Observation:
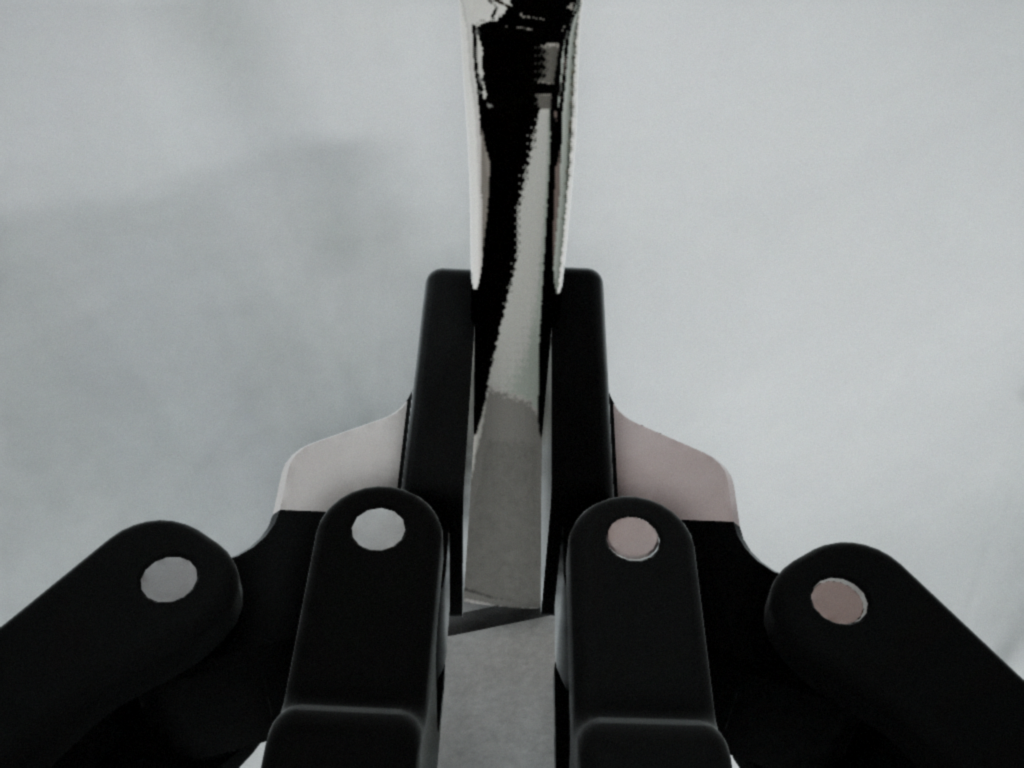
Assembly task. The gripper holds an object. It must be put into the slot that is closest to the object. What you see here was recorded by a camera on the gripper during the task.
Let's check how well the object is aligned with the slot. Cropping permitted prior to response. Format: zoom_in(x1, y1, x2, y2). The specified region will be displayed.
zoom_in(190, 170, 770, 750)
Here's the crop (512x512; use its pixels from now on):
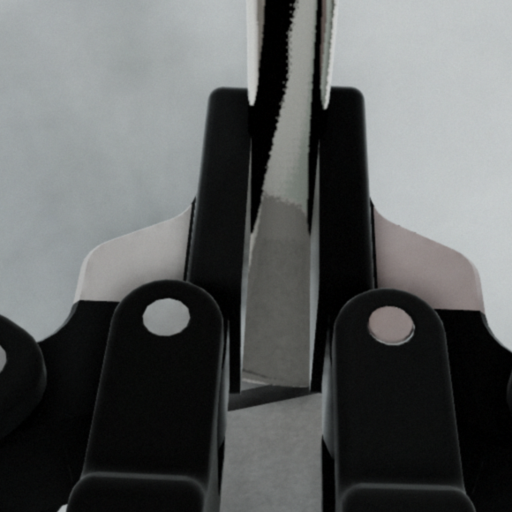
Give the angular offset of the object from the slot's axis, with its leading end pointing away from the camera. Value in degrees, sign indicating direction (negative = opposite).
19
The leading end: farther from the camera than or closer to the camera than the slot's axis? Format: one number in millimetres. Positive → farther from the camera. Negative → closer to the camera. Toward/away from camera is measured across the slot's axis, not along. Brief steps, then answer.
Leading end at (265, 380), slot at (278, 392)
Gap along the axis ≈ 2.7 mm
Pushed straight in, it lands at (266, 390)
Its miss has a component of 3.3 px farther from the camera
Scale that way ≈ 3.89 px/mm
Offset = 3.3 / 3.89 = 0.8 mm
So: 0.8
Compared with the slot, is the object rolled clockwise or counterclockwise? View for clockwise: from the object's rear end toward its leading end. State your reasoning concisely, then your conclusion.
Across its leading end, its midline runs from (218, 375) to (311, 386)
Matched to the slot, that would run from (218, 387) to (310, 373)
So it's rolled about 17° clockwise
So: clockwise
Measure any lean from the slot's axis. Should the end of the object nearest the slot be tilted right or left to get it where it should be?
right
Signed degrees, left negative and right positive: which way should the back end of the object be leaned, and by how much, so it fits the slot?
-5°
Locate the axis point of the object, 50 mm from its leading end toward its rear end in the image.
(269, 225)
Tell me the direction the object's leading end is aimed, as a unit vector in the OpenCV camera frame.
[-0.03, 0.60, 0.80]
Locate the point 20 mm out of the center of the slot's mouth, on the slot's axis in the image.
(265, 311)
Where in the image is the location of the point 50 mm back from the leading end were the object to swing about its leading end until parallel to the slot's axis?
(226, 155)
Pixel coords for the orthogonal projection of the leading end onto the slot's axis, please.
(276, 381)
